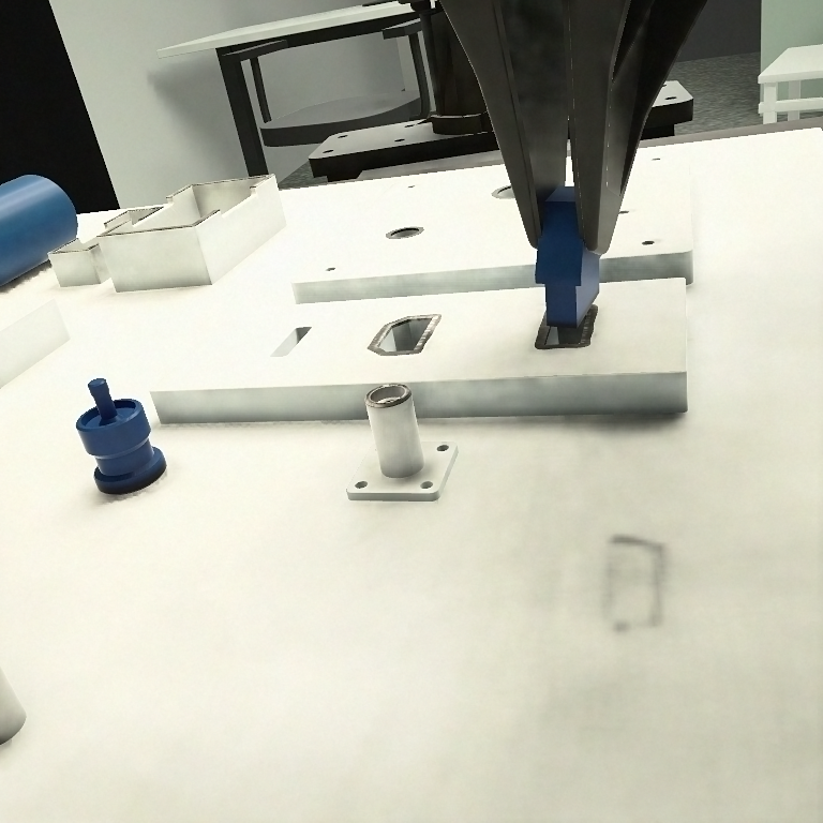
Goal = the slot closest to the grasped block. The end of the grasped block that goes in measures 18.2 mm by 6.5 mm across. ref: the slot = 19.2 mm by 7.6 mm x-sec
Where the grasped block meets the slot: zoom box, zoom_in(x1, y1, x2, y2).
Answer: zoom_in(480, 190, 690, 400)
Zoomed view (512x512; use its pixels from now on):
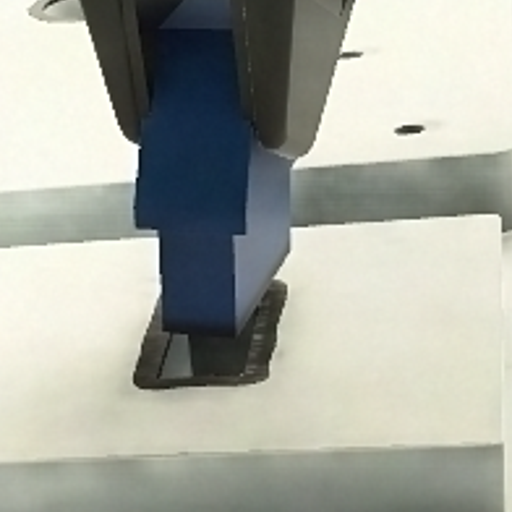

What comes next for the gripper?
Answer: Swing the grasped block's tail end 3.0° to the left and 3.3° away from the viewer, pivoting on its leading end. Roll it 10.4° anticlockwise, as seen from its tail end. Move the grasped block 1.8 mm to the left and 1.9 mm toward the viewer. Then slide it straight in.
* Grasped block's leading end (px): (228, 289)
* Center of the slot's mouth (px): (212, 331)
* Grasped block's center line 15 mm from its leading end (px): (223, 129)
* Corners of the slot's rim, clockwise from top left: (182, 291), (265, 286), (245, 374), (155, 379)
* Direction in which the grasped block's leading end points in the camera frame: [0.13, 0.85, 0.52]
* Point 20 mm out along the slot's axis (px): (191, 113)
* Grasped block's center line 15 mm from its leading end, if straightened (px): (213, 126)
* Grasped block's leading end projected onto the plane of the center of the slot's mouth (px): (231, 320)
